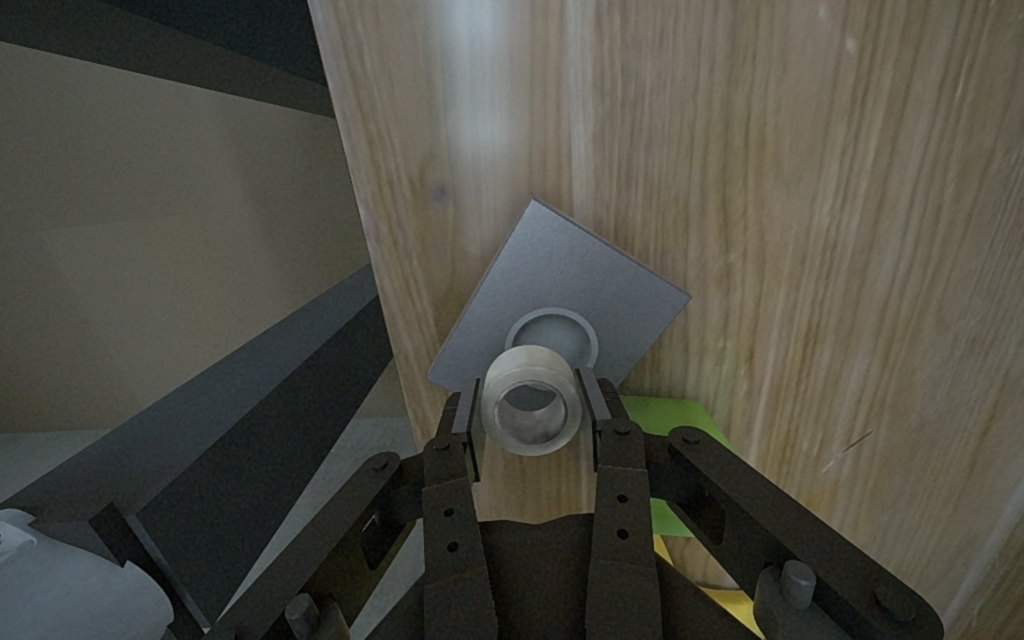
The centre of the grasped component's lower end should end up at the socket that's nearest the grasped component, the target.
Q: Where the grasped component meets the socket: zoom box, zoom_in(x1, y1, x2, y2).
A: zoom_in(420, 240, 610, 430)
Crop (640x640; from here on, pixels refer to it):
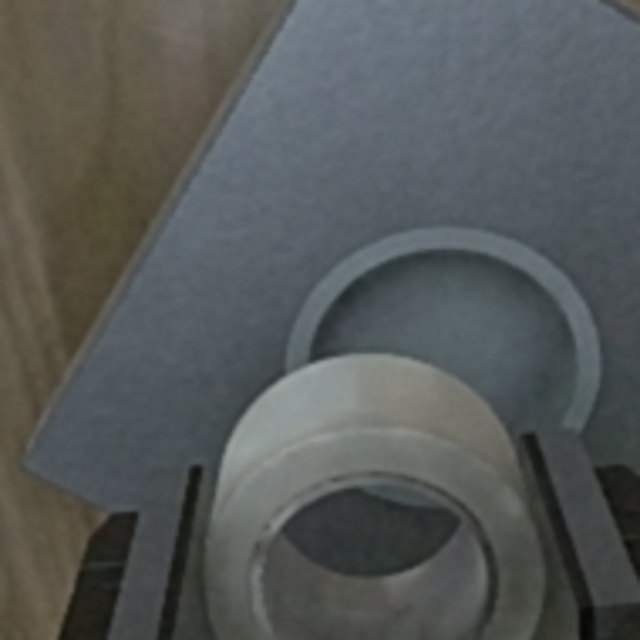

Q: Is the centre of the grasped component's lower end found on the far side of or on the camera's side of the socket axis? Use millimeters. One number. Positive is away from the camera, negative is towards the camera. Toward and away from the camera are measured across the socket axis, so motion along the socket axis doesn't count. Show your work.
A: Leading end at (368, 490), socket at (442, 374)
Gap along the axis ≈ 28.0 mm
Pushed straight in, it lands at (366, 390)
Its miss has a component of 10.0 px away from the camera
Scale that way ≈ 5.83 px/mm
Offset = 10.0 / 5.83 = 1.7 mm
So: 1.7

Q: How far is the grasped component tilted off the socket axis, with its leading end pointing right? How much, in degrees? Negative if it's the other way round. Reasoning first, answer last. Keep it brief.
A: Leading end at (368, 490)
20 mm back along its center line: (373, 572)
If it were straight, that would be at (371, 583)
The difference has a component of 2.7 px right
At about 8.5 px/mm, that's 2.7 / 8.5 = 0.3 mm
Its tail end leans asin(0.3 / 20) = 1° that way, so its leading end points left
So: -1

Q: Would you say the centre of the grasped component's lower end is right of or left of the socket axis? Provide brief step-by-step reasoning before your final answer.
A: Leading end at (368, 490), socket at (442, 374)
Gap along the axis ≈ 28.0 mm
Pushed straight in, it lands at (366, 390)
Its miss has a component of 77.1 px left
Scale that way ≈ 6.58 px/mm
Offset = 77.1 / 6.58 = 11.7 mm
So: left
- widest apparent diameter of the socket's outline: 271 px
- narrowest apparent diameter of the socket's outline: 239 px
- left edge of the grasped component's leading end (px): (220, 503)
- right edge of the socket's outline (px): (578, 362)
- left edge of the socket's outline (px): (307, 384)
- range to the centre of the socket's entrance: 19.4 cm
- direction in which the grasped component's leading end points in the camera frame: [0.02, -0.31, 0.95]
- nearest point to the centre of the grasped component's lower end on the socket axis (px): (456, 472)
